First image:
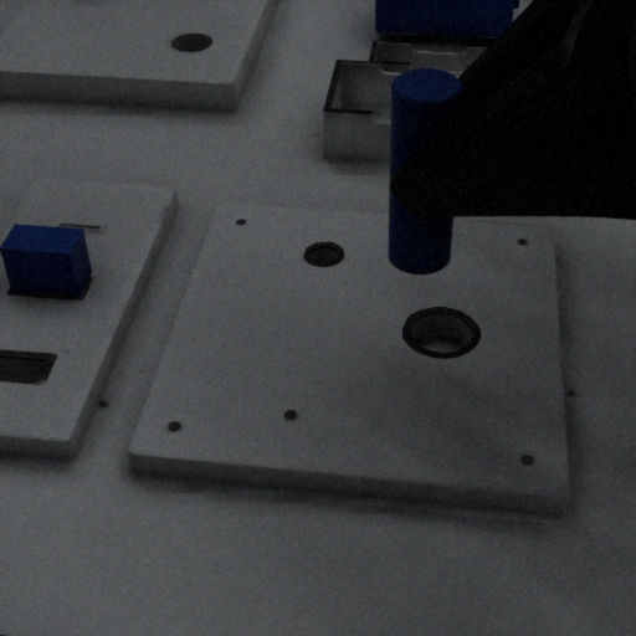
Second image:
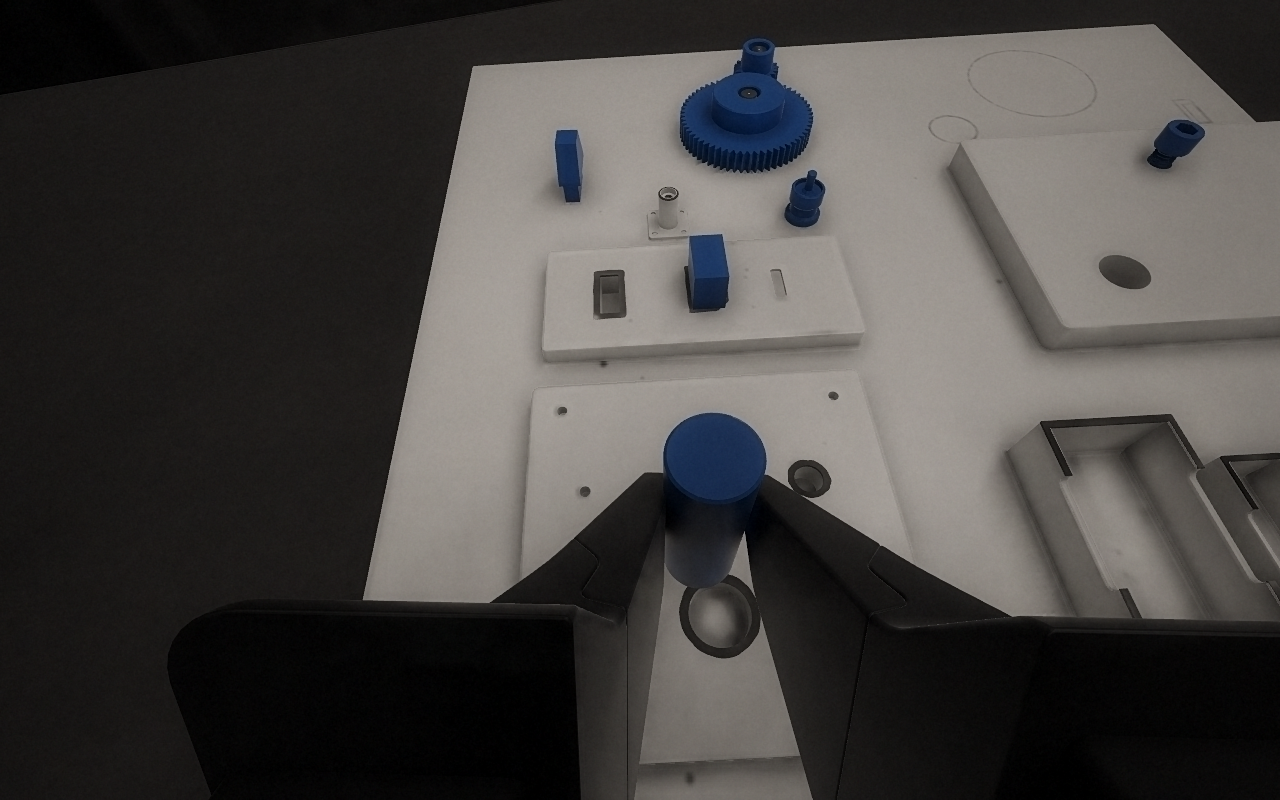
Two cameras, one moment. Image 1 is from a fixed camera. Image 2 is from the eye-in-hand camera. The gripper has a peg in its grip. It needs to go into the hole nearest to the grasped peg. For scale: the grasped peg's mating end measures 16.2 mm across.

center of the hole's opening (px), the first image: (441, 331)
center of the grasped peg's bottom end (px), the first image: (419, 256)
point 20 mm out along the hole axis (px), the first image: (446, 277)
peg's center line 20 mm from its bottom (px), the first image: (422, 192)
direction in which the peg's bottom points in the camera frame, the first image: [0.03, 0.75, 0.66]
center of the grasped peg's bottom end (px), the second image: (698, 553)
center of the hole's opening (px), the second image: (720, 613)
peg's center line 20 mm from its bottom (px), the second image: (703, 522)
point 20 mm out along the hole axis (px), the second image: (726, 596)
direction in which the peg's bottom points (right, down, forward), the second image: [0.04, 0.54, 0.84]
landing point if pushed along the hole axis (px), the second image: (692, 586)
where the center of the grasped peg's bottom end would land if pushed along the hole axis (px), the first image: (413, 345)
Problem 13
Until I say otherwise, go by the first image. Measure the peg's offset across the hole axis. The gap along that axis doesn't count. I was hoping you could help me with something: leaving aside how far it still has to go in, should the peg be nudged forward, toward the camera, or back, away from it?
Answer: back
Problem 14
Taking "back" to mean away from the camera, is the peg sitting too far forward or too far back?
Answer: too far forward
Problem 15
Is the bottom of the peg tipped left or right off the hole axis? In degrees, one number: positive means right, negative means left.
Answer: 1
